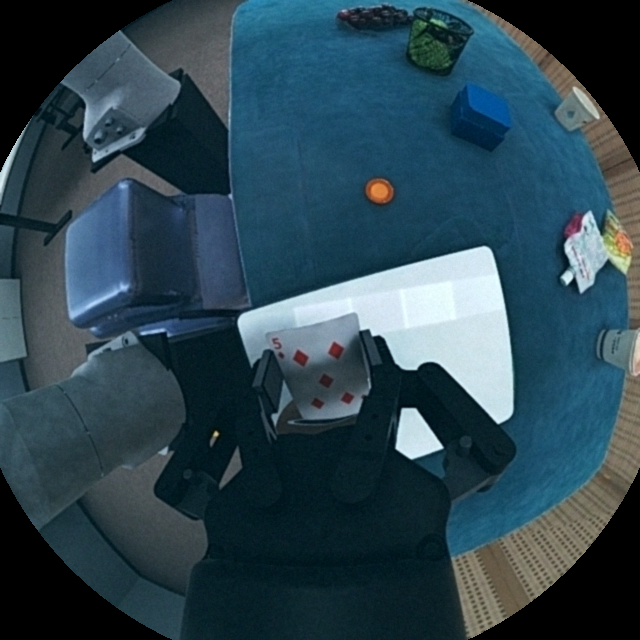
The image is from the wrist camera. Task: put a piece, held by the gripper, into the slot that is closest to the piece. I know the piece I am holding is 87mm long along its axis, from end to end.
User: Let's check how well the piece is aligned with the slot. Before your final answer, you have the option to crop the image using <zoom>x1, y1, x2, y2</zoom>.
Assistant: <zoom>230, 290, 440, 500</zoom>
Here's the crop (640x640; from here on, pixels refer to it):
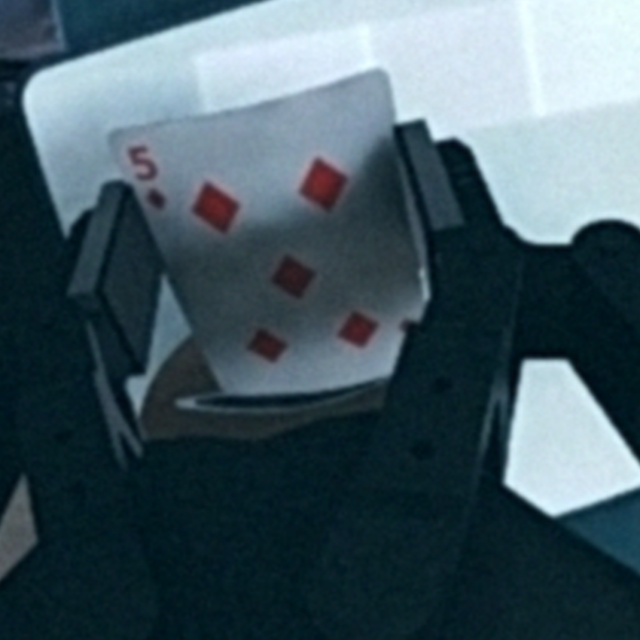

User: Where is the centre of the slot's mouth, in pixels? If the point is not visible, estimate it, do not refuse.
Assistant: (298, 395)

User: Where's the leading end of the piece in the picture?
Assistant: (328, 385)

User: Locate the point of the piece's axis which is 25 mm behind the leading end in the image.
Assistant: (309, 324)

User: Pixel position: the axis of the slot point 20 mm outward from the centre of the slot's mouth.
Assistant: (281, 347)

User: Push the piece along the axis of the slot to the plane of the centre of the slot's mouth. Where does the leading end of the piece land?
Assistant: (333, 403)

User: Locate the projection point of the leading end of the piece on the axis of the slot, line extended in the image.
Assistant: (292, 378)

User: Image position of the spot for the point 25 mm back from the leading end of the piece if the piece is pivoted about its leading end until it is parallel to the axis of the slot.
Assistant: (308, 319)

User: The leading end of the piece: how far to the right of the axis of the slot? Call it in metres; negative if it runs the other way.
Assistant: 0.0083

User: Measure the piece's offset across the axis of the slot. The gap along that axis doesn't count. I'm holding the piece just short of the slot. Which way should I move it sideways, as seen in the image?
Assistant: Left.

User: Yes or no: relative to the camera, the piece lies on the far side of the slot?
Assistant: No

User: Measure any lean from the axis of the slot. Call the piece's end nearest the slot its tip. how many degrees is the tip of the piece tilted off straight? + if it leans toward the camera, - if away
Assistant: -3.8°

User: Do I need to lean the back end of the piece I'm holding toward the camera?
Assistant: No.
